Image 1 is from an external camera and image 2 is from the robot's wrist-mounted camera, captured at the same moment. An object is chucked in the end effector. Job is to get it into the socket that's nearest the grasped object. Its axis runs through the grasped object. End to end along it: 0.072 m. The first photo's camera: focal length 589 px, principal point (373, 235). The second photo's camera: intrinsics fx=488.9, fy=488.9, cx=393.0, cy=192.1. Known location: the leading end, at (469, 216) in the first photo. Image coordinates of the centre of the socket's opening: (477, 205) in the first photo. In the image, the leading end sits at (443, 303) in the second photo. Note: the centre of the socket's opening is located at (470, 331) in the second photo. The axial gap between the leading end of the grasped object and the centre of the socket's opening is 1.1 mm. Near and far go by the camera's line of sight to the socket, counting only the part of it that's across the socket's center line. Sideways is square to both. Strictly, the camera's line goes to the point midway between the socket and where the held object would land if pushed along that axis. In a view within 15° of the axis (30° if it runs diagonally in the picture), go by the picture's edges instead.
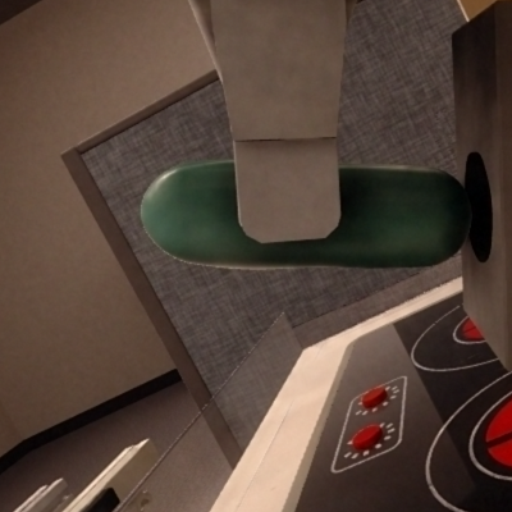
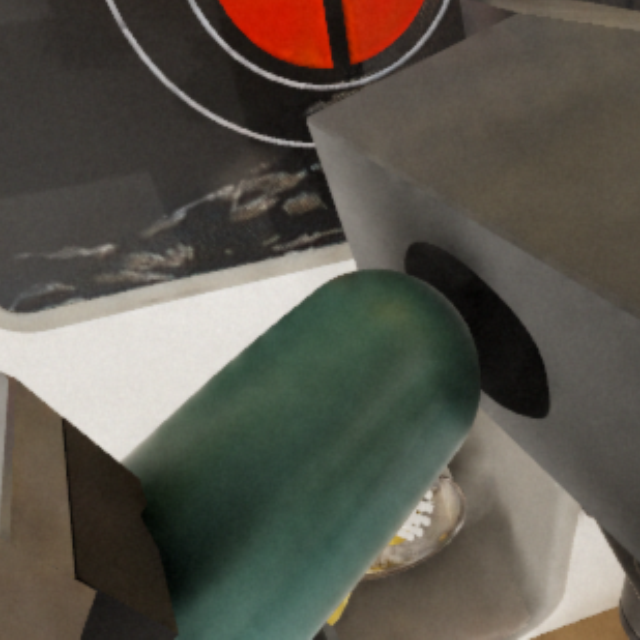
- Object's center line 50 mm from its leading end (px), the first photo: (248, 213)
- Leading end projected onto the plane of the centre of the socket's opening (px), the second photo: (449, 298)
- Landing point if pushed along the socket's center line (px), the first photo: (473, 216)
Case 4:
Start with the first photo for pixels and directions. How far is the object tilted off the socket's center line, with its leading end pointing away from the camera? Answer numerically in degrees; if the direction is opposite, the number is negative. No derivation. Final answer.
6
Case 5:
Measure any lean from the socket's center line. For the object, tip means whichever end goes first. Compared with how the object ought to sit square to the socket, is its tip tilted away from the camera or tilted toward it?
Away from the camera
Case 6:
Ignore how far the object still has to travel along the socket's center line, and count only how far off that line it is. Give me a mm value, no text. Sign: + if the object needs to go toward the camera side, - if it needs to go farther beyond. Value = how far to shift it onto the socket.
4
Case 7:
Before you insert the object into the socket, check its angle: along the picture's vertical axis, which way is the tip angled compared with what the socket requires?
Down
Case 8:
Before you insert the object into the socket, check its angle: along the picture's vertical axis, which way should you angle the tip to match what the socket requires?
Up
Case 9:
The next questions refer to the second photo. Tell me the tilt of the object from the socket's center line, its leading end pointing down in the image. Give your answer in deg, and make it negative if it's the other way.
-8
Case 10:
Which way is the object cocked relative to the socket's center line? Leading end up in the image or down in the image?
Up
